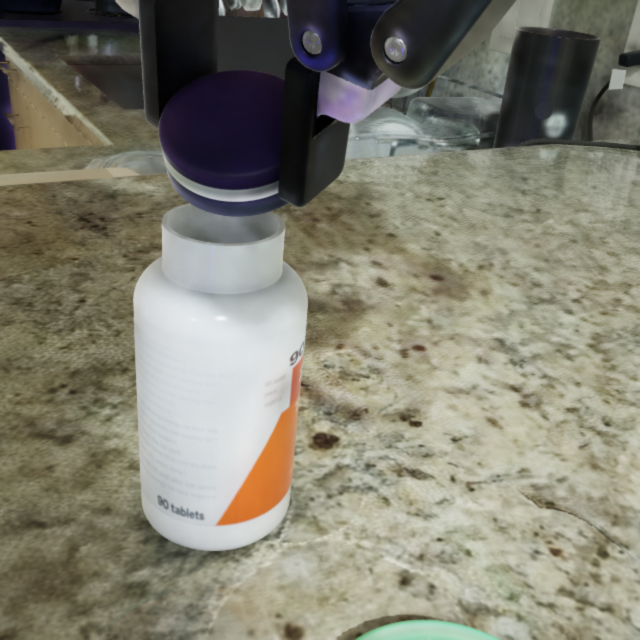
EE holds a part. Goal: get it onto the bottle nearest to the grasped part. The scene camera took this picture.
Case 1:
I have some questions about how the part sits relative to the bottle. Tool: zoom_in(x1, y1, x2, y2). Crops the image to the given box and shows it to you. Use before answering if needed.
zoom_in(120, 30, 380, 290)
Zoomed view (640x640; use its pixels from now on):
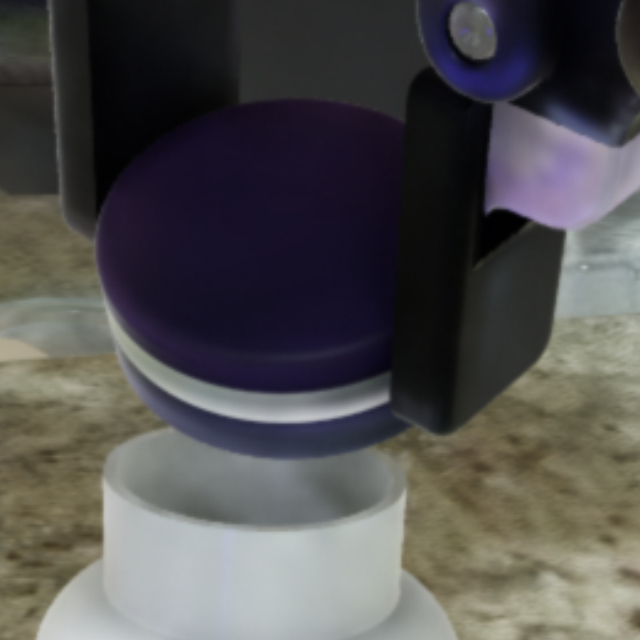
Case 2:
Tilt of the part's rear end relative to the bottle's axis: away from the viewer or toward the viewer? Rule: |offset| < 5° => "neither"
Toward
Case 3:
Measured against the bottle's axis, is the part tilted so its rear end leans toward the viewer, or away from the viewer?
Toward
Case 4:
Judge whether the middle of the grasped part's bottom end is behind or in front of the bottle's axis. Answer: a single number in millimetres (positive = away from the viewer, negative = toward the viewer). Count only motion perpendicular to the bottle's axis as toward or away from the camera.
0
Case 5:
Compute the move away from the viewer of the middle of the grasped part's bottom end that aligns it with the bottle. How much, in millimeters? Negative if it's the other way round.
0
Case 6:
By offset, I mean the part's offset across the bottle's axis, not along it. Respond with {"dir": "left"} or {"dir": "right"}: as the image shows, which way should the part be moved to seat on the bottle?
{"dir": "left"}
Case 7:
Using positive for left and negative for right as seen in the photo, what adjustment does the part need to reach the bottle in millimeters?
+4 mm
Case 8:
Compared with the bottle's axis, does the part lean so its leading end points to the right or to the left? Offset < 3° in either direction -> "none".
Right
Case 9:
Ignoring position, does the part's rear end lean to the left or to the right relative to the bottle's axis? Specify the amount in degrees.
7° left
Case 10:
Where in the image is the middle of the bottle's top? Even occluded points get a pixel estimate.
(256, 472)
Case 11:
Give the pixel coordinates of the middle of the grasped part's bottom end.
(300, 320)
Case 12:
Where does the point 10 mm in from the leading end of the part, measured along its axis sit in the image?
(292, 251)
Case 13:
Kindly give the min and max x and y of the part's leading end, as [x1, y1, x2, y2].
[115, 194, 483, 462]
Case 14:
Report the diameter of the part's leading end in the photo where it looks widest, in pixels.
370
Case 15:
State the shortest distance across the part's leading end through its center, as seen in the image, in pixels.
268
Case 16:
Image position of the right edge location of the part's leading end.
(485, 316)
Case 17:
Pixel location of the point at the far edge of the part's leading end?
(292, 193)
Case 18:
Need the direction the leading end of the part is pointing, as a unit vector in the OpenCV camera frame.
[-0.01, 0.53, 0.85]
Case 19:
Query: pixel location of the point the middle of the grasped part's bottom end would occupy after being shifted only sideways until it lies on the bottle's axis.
(260, 318)
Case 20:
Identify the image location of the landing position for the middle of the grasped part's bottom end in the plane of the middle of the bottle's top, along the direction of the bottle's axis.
(295, 473)
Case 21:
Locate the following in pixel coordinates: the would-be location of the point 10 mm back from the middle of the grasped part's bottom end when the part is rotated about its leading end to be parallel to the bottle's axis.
(304, 227)
